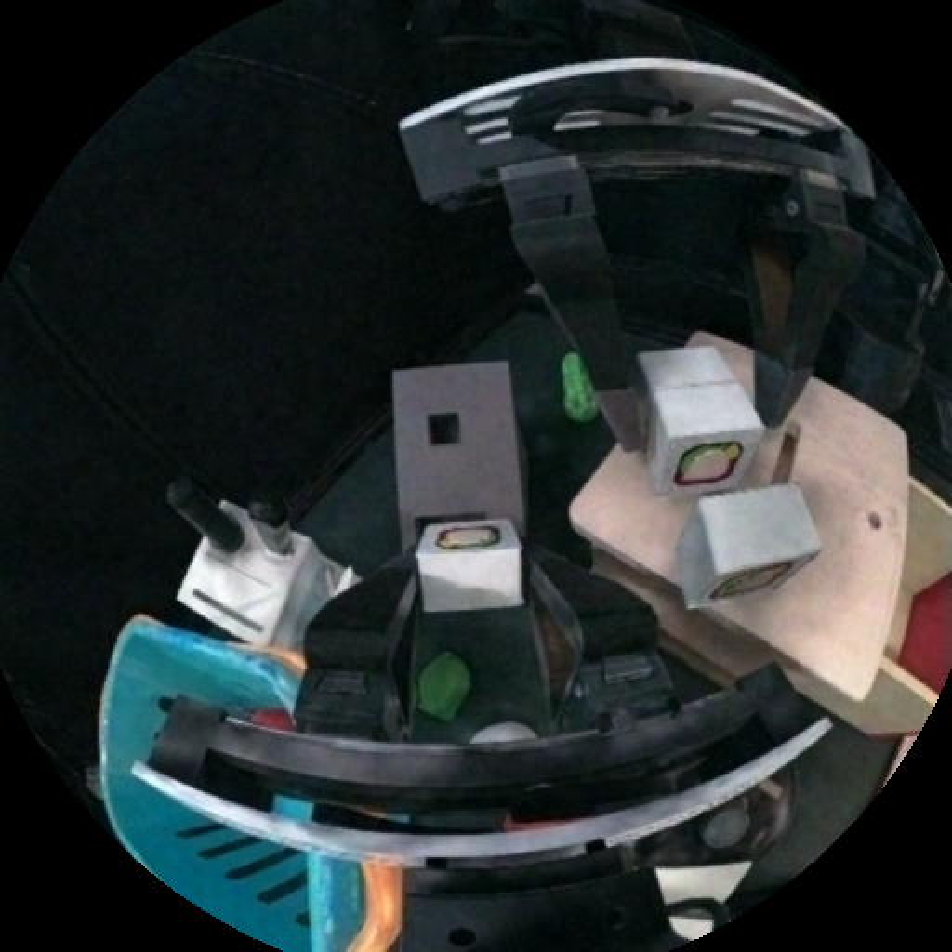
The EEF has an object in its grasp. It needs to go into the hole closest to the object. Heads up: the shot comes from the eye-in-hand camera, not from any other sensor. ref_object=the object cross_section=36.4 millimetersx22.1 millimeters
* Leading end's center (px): [469, 546]
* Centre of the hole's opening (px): [451, 537]
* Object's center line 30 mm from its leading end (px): [470, 574]
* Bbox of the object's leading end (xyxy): [426, 518, 511, 571]
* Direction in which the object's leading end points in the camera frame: [-0.03, -0.15, 0.99]
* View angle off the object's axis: 19.9 degrees
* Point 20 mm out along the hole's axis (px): [449, 541]
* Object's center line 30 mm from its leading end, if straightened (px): [468, 555]
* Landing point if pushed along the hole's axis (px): [470, 538]
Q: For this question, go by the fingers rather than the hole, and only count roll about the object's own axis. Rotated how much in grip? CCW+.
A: +2.8°
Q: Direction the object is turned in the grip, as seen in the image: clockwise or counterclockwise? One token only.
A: counterclockwise
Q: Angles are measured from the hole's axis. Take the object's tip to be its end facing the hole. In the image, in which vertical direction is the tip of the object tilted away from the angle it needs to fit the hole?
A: Up
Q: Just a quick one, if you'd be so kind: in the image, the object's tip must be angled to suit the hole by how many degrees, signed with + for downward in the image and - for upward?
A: +13.3°
